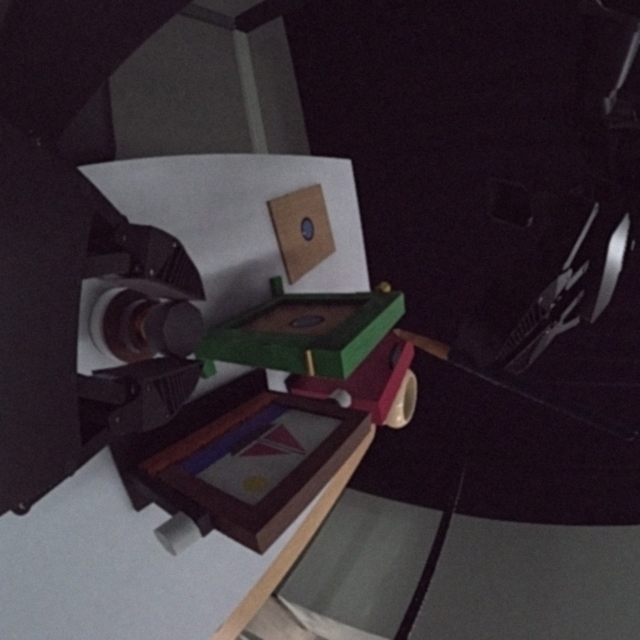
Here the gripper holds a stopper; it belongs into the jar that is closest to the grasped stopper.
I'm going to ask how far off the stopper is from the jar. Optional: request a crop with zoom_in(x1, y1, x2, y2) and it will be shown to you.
zoom_in(110, 280, 210, 380)
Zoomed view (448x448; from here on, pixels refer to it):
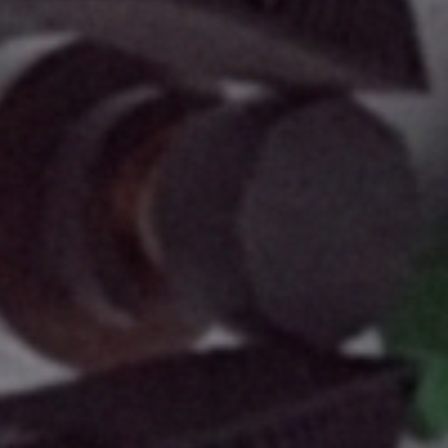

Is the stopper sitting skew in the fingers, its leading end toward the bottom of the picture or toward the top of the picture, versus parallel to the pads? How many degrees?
0°

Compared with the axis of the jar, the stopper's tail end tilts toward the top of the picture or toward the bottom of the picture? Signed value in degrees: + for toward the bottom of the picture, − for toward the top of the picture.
-2

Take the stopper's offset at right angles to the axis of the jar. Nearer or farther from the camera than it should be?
nearer

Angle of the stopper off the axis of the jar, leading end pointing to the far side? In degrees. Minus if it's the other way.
-7

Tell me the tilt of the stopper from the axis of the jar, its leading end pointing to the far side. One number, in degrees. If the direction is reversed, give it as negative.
-7
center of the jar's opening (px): (184, 211)
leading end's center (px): (194, 214)
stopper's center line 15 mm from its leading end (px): (264, 217)
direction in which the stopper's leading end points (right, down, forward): [-0.92, -0.02, 0.40]
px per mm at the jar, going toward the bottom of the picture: 7.2
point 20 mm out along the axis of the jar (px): (260, 218)
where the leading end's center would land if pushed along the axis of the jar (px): (164, 211)
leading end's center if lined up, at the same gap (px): (216, 214)
